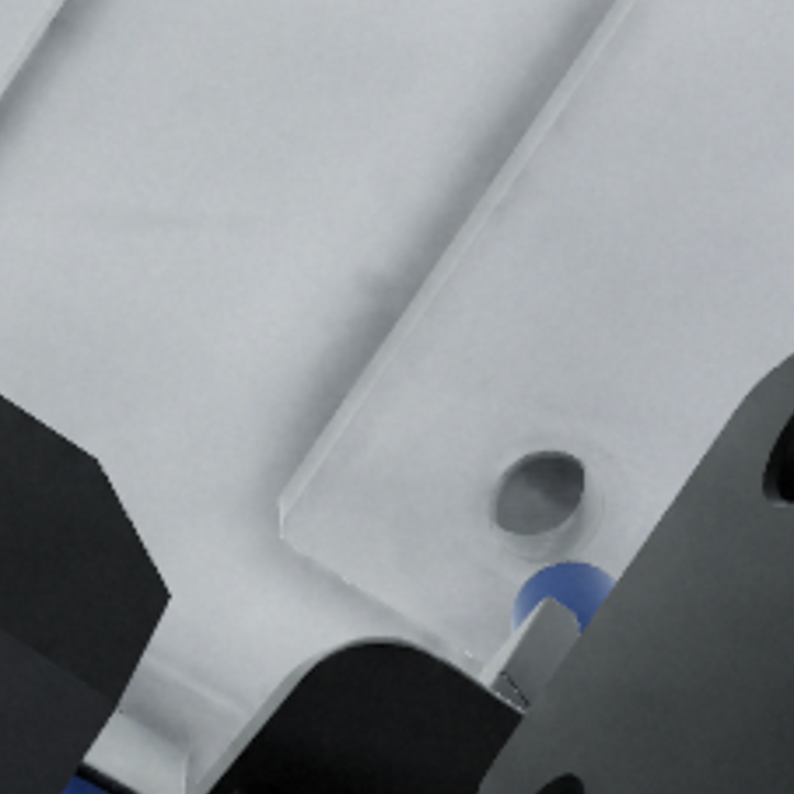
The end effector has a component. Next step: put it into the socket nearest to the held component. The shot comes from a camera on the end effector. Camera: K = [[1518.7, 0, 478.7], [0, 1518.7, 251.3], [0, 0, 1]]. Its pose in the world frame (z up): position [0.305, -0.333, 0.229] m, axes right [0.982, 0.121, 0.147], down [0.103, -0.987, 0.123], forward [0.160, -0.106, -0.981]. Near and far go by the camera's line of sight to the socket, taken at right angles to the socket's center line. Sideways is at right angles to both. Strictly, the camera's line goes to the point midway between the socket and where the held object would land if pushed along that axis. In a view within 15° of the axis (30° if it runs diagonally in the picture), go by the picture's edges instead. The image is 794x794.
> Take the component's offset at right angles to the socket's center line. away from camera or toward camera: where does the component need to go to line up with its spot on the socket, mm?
toward camera, 7 mm
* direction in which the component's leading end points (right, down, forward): [-0.05, -0.16, 0.99]
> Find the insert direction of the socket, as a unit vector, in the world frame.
[0.00, 0.00, -1.00]
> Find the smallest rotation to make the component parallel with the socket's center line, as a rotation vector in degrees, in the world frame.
[-3, 5, 0]
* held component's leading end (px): [569, 616]
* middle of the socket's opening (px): [547, 507]
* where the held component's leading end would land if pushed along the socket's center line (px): [539, 564]
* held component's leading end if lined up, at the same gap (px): [578, 554]
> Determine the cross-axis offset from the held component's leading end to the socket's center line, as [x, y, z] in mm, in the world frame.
[0.1, 8.5, 0.0]
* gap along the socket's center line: 21 mm
